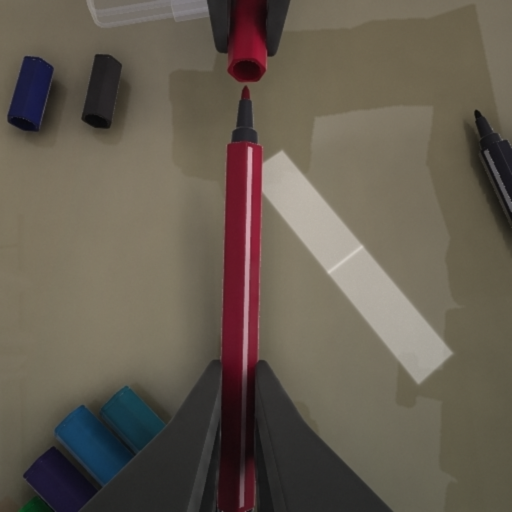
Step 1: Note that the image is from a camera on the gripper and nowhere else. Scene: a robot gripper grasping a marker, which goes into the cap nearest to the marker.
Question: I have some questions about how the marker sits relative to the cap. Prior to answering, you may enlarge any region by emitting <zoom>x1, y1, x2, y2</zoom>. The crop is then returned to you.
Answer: <zoom>100, 0, 340, 240</zoom>
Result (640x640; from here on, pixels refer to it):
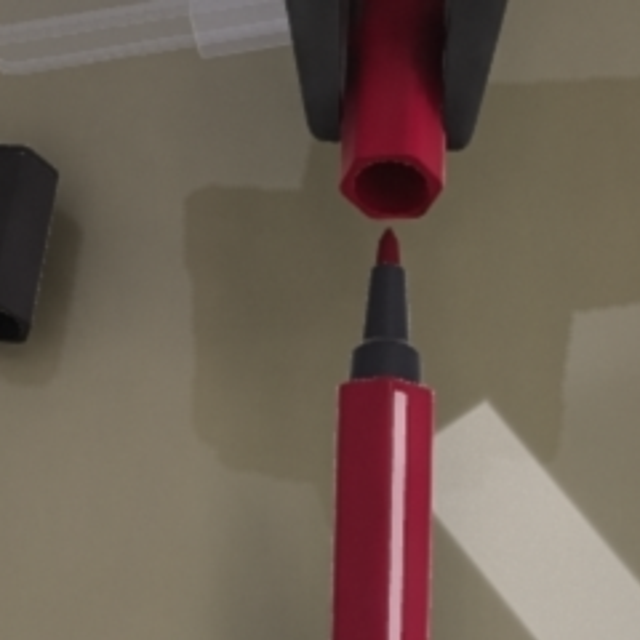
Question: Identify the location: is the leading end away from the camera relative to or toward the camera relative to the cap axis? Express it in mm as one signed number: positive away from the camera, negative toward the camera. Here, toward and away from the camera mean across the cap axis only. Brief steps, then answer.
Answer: Leading end at [389, 227], cap at [391, 189]
Gap along the axis ≈ 7.7 mm
Pushed straight in, it lands at [391, 163]
Its miss has a component of 25.7 px toward the camera
Scale that way ≈ 6.62 px/mm
Offset = 25.7 / 6.62 = 3.9 mm
=> -3.9
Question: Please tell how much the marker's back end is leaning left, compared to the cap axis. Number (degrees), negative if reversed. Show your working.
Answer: Leading end at [389, 227]
30 mm back along its center line: [382, 512]
If it were straight, that would be at [377, 495]
The difference has a component of 5.7 px right
At about 9.94 px/mm, that's 5.7 / 9.94 = 0.6 mm
Its back end leans asin(0.6 / 30) = 1° that way, so its leading end points left
=> -1
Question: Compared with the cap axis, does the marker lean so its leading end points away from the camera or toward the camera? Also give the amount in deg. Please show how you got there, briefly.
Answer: Leading end at [389, 227]
30 mm back along its center line: [382, 512]
If it were straight, that would be at [377, 495]
The difference has a component of 22.2 px away from the camera
At about 3.92 px/mm, that's 22.2 / 3.92 = 5.7 mm
Its back end leans asin(5.7 / 30) = 11° that way, so its leading end points toward the camera
=> toward, 11°
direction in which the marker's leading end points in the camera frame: [0.02, -1.00, 0.03]
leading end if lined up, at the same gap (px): [388, 251]
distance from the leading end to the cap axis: 3.9 mm
